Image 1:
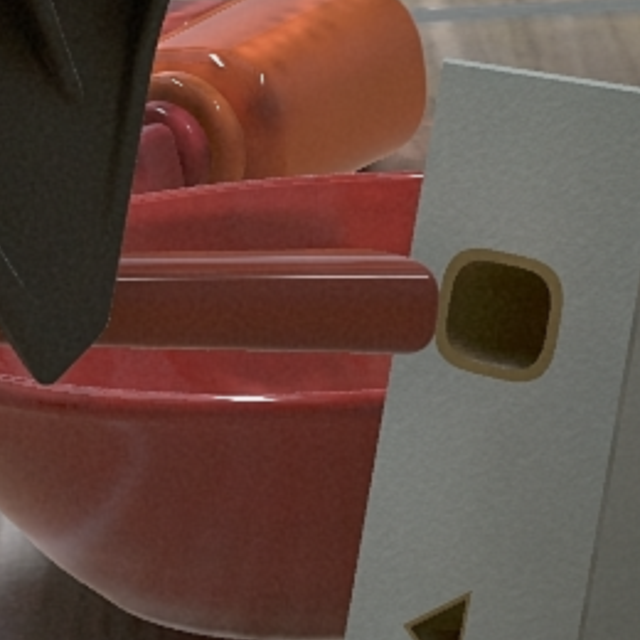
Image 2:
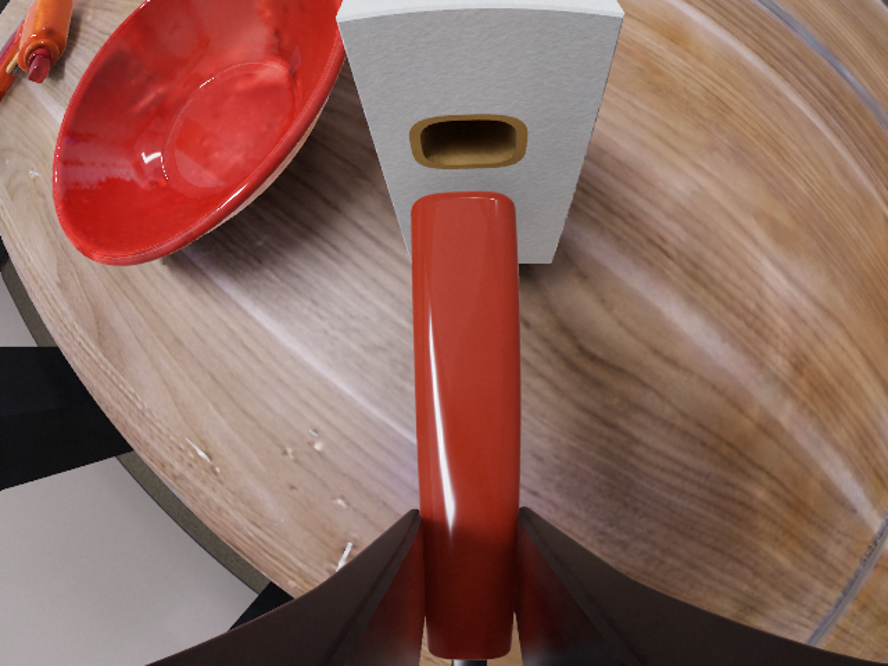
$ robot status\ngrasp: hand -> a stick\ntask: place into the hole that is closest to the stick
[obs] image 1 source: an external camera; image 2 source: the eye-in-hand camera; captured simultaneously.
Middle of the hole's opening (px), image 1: (497, 314)
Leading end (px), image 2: (463, 199)
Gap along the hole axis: 15.9 mm
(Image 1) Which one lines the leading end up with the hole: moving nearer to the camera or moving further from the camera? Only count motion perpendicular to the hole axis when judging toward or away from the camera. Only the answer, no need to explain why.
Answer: Nearer
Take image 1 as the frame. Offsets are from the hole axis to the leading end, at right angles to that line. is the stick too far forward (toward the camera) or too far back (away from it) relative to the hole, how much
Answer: too far back, 1.6 mm
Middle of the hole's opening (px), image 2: (468, 143)
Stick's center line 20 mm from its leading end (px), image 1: (291, 302)
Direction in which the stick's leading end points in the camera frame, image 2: [-0.01, -0.98, 0.21]
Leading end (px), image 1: (404, 301)
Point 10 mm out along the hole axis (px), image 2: (470, 177)
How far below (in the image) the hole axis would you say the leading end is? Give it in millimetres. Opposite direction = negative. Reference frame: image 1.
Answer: -0.1
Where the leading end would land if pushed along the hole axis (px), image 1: (490, 312)
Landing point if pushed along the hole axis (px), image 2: (461, 143)
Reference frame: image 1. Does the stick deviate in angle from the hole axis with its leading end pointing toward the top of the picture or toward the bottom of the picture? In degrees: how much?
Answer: 6° up
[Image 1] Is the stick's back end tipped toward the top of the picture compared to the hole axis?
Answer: No
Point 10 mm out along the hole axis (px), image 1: (444, 307)
